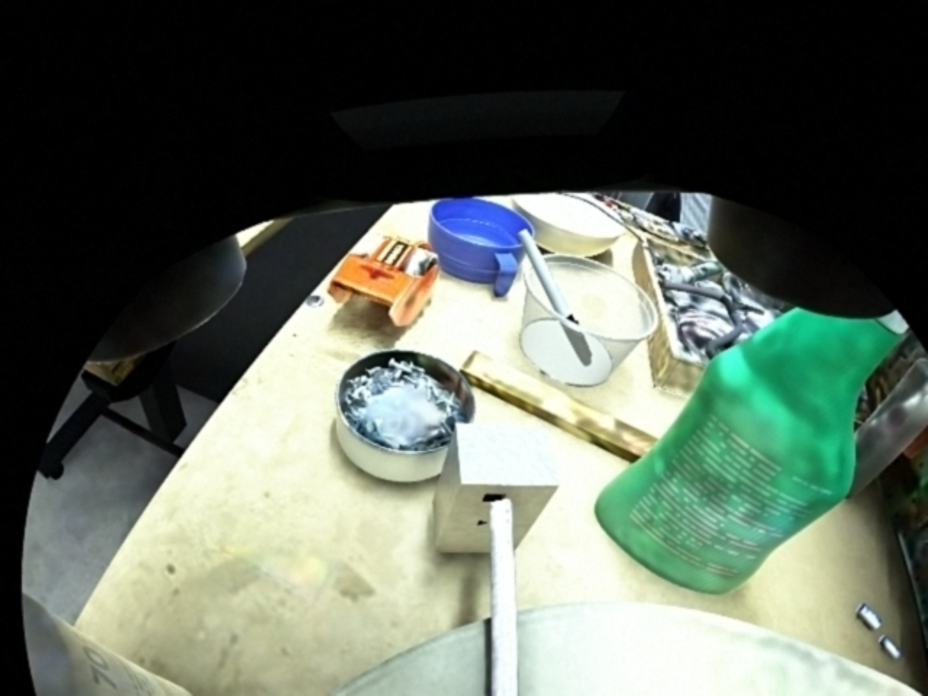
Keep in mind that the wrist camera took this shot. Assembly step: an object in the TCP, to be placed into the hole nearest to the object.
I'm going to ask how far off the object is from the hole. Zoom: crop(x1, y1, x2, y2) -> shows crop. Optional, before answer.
crop(410, 450, 560, 600)
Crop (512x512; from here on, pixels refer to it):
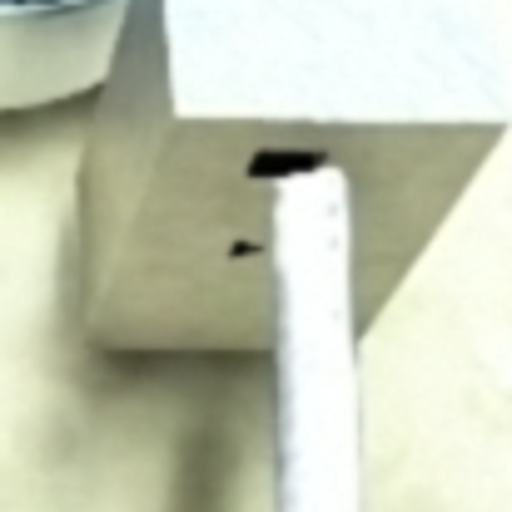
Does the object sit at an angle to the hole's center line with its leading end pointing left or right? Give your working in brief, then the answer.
Leading end at (312, 181)
30 mm back along its center line: (318, 396)
If it were straight, that would be at (343, 395)
The difference has a component of 25.3 px left
At about 8.55 px/mm, that's 25.3 / 8.55 = 3.0 mm
Its back end leans asin(3.0 / 30) = 6° that way, so its leading end points right
=> Right
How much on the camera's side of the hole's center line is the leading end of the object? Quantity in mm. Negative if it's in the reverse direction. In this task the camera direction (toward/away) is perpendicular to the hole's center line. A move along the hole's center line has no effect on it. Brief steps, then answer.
Leading end at (312, 181), hole at (287, 164)
Gap along the axis ≈ 7.1 mm
Pushed straight in, it lands at (305, 134)
Its miss has a component of 26.6 px toward the camera
Scale that way ≈ 3.68 px/mm
Offset = 26.6 / 3.68 = 7.2 mm
=> +7.2
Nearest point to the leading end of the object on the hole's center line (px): (293, 210)
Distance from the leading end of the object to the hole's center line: 7.8 mm
